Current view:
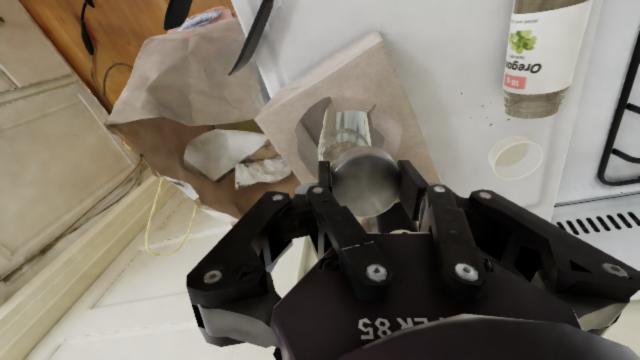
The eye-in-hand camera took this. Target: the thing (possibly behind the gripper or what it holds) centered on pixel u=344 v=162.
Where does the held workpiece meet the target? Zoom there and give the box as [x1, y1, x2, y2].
[290, 70, 440, 220]
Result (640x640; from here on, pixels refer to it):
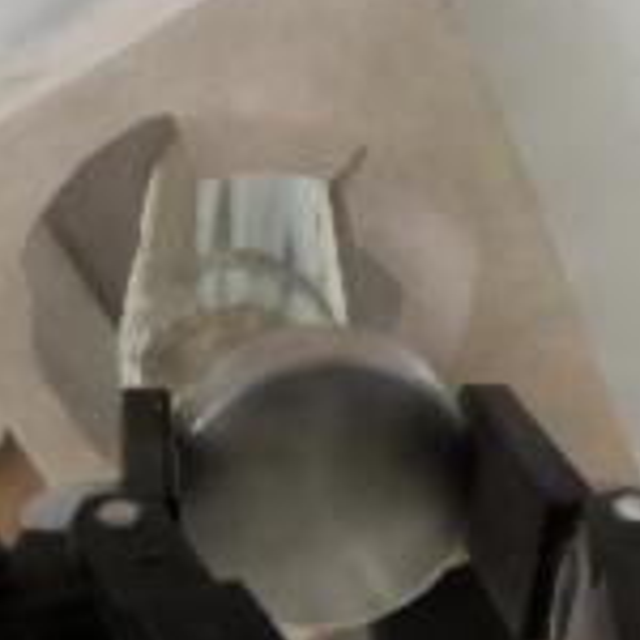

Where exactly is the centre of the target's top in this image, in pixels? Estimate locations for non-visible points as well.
(231, 393)

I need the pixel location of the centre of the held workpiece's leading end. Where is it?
(310, 463)

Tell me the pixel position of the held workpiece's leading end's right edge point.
(458, 451)

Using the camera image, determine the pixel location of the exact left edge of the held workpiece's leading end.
(162, 474)

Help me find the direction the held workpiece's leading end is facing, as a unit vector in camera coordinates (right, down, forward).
[-0.02, -0.44, 0.90]

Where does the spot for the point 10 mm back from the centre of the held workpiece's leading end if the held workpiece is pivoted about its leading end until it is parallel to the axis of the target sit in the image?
(313, 502)

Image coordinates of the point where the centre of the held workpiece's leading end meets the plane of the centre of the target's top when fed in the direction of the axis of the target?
(302, 363)

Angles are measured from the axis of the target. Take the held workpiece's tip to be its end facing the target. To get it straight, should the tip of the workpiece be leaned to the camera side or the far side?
Lean it 8° to the camera side.

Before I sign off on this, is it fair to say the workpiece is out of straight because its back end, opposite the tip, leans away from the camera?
No

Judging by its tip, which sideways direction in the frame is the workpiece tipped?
Left

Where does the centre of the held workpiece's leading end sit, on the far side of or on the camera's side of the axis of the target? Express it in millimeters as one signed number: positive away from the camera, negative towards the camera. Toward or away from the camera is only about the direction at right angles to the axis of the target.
-5.5

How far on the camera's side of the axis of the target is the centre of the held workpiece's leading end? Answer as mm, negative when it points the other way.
5.5

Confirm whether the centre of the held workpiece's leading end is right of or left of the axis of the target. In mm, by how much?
Right, 12.5 mm

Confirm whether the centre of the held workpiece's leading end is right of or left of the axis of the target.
Right
